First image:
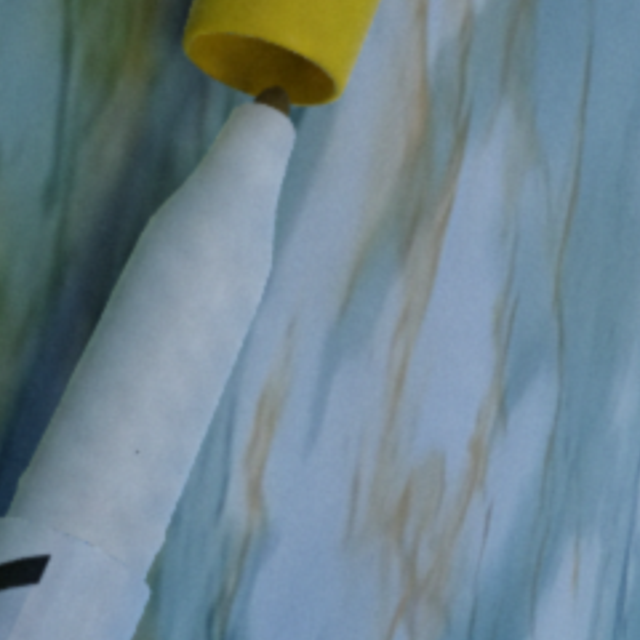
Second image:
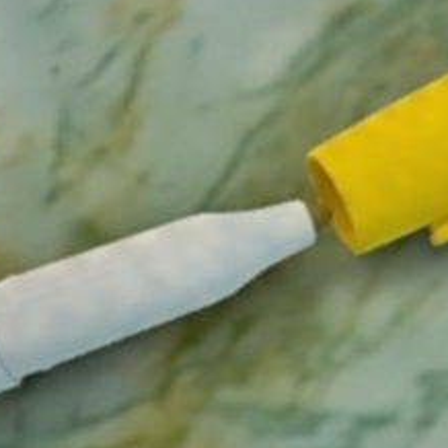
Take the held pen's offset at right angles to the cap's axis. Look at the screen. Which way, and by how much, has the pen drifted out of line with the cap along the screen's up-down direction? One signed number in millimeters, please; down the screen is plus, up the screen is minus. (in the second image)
+0.6 mm
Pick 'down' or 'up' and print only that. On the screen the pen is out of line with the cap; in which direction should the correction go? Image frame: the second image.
up
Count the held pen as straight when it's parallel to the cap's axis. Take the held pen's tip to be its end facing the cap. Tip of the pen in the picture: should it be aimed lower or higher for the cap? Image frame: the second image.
higher
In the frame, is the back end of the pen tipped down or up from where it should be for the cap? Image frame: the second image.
up
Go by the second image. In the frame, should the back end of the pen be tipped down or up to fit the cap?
down
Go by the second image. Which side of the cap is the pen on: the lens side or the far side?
the lens side
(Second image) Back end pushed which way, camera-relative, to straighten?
Toward the camera.
